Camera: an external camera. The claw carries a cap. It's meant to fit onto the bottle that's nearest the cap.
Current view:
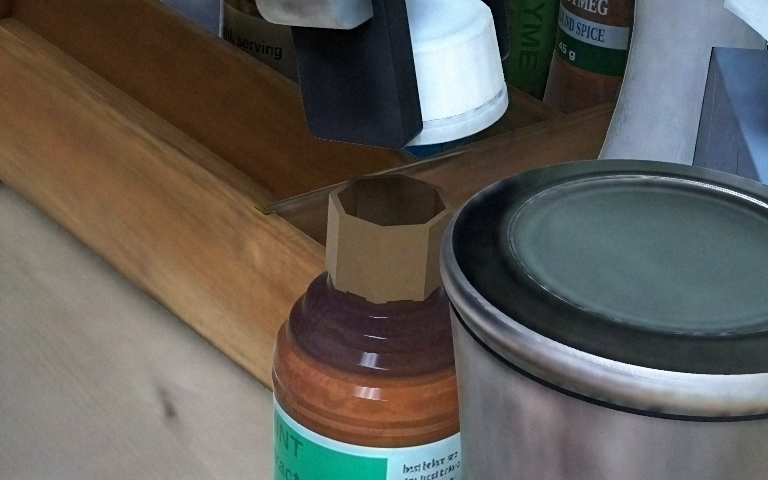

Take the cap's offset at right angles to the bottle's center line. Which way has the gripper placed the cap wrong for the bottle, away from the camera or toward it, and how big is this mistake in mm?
Toward the camera, 2.8 mm.
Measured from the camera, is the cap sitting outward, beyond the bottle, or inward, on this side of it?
Inward
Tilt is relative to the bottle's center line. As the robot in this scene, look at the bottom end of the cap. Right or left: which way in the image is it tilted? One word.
right
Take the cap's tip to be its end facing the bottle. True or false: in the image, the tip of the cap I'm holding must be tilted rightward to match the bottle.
False
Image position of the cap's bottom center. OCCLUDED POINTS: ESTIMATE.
[430, 110]
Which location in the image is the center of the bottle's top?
[391, 201]
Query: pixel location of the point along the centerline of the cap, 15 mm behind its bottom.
[420, 38]
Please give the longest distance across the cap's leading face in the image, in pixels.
158 px
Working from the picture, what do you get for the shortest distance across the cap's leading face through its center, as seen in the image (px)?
66 px
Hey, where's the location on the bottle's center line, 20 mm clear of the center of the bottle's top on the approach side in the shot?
[398, 108]
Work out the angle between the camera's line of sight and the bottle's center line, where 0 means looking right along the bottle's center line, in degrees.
63°
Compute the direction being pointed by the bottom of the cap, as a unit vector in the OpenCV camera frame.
[0.13, 0.87, 0.47]
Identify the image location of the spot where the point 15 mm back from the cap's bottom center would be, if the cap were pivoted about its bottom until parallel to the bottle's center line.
[436, 37]
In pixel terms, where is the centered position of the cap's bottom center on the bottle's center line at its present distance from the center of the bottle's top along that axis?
[398, 102]
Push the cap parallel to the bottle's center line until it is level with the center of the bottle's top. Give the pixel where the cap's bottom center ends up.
[422, 210]
